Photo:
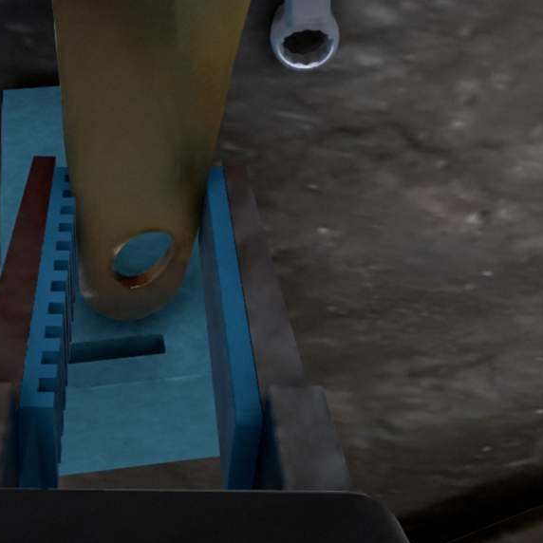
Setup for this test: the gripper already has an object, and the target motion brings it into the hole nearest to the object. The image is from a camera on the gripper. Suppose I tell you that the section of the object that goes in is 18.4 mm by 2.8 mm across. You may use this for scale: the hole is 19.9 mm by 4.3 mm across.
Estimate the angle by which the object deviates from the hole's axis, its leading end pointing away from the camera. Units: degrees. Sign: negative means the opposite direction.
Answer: 0
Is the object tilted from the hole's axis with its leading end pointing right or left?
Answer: Left
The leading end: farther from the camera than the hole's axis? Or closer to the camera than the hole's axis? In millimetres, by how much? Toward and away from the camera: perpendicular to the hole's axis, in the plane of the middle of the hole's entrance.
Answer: Farther, 2.1 mm
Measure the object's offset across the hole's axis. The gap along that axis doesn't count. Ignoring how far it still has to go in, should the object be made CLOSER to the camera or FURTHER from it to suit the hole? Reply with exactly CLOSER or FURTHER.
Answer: CLOSER
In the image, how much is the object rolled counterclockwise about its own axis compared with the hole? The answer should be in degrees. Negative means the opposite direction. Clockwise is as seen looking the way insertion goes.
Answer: 1
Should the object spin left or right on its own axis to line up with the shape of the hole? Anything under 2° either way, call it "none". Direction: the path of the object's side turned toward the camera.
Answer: none
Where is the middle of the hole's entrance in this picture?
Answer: (111, 348)
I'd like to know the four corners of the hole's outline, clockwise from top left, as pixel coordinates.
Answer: (58, 344), (162, 333), (166, 353), (59, 365)
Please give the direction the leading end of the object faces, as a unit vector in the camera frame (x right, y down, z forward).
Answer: [-0.04, 0.74, 0.67]
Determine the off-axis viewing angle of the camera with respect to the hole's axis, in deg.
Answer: 32°
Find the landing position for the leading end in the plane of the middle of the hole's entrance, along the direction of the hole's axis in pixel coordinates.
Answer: (130, 338)
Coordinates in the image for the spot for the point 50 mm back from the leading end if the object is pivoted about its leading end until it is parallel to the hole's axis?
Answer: (126, 109)
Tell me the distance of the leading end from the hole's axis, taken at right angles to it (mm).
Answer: 4.1 mm
